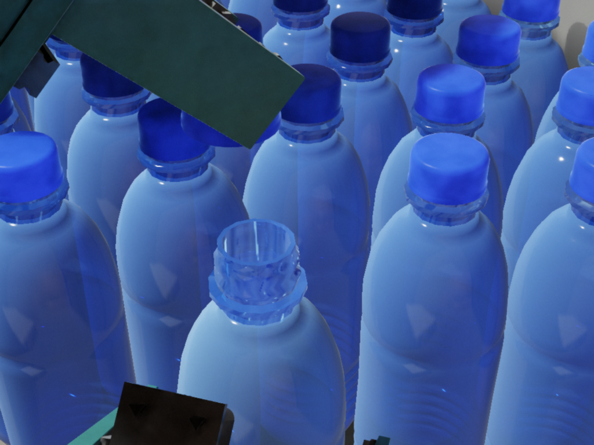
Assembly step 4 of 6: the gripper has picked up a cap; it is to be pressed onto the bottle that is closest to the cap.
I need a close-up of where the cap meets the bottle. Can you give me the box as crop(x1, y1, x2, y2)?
crop(80, 60, 340, 320)
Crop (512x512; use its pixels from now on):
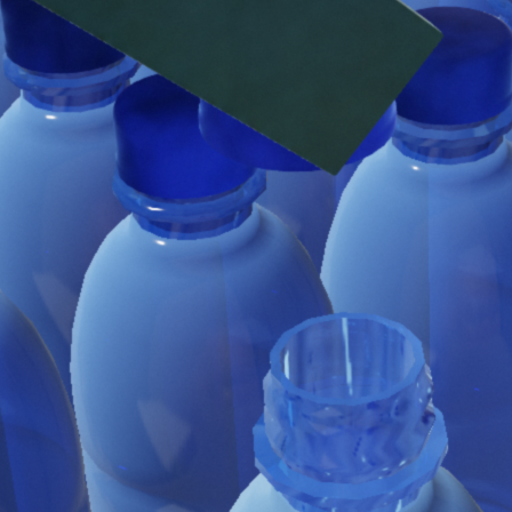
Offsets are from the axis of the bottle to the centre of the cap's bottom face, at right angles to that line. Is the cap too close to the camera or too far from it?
Too far
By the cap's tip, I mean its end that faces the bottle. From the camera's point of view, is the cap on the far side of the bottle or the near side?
The far side
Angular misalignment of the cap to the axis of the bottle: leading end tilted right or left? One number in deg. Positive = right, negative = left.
-1.3
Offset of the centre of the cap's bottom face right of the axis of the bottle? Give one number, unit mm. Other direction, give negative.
-6
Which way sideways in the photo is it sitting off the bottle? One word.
left
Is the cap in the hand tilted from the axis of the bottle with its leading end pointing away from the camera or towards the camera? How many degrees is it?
away, 0.6 degrees
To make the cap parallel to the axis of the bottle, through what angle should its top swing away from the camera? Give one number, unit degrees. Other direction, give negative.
0.6
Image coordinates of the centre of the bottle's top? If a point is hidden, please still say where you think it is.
(347, 357)
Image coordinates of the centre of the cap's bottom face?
(298, 120)
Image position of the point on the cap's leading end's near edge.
(299, 171)
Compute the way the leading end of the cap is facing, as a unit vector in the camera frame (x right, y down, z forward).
[-0.02, 0.81, 0.59]
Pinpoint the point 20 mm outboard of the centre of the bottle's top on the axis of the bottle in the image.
(343, 249)
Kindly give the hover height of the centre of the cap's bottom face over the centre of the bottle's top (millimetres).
36 mm
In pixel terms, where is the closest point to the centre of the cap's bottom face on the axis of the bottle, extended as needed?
(340, 153)
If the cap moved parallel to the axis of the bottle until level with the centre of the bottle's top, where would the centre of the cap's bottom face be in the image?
(308, 320)
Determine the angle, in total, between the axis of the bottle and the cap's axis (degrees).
1.4 degrees
